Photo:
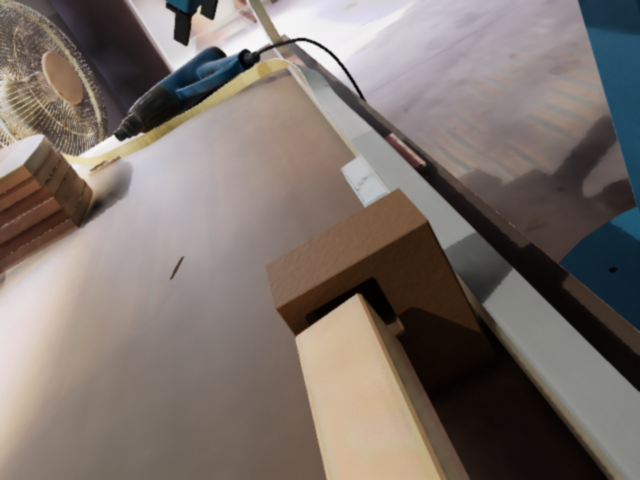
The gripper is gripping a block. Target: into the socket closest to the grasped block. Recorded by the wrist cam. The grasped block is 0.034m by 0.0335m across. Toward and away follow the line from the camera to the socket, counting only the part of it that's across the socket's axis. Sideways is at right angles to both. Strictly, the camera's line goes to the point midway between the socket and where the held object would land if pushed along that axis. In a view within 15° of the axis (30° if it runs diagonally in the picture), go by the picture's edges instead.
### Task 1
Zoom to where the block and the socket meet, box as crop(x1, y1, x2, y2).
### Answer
crop(200, 180, 500, 480)
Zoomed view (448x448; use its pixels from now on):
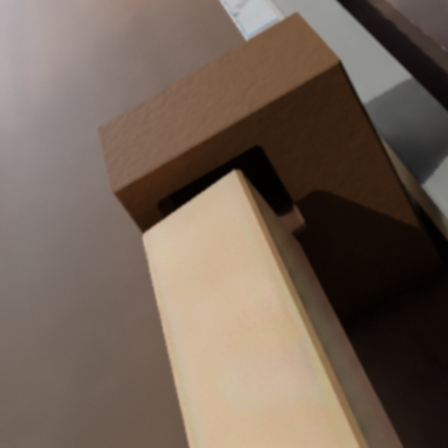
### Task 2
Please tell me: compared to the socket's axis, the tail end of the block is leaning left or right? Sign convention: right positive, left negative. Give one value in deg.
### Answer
-1
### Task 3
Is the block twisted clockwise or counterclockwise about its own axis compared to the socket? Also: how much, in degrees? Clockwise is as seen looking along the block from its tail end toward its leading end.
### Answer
counterclockwise, 7°
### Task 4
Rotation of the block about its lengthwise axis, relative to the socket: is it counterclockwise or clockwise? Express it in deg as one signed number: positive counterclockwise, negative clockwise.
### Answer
+7
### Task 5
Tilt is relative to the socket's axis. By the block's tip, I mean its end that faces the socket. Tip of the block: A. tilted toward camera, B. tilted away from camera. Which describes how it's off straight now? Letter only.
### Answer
B
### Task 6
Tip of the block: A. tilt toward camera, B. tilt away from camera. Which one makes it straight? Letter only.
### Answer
A
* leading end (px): [222, 239]
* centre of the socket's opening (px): [234, 215]
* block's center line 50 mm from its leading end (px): [265, 356]
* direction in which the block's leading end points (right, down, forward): [-0.16, -0.40, 0.90]
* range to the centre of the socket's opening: 26.8 cm
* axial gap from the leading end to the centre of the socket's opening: 10 mm
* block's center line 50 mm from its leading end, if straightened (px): [270, 358]
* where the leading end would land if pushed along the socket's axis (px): [214, 221]
